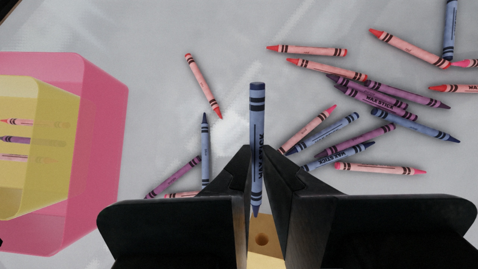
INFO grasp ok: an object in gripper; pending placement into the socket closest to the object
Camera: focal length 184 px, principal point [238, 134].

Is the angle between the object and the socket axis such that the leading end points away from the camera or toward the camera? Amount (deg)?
0 degrees
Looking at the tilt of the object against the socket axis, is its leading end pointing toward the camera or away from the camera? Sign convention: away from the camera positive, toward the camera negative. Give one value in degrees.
0
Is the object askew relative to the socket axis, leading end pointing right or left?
left
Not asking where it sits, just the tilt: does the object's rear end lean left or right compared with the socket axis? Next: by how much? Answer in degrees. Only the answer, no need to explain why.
right, 7 degrees
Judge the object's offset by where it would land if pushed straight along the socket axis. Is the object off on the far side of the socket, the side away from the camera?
Yes
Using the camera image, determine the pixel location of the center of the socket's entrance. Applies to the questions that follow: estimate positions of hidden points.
[261, 239]
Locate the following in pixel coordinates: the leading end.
[255, 216]
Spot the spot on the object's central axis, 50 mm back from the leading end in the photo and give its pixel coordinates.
[256, 155]
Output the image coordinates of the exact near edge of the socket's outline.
[263, 245]
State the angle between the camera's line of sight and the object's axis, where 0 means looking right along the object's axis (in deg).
42 degrees
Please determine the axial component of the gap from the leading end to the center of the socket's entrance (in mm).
19 mm
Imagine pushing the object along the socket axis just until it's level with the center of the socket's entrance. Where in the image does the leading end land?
[258, 234]
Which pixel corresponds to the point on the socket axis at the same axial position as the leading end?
[259, 220]
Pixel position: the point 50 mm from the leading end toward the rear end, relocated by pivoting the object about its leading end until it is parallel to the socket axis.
[245, 157]
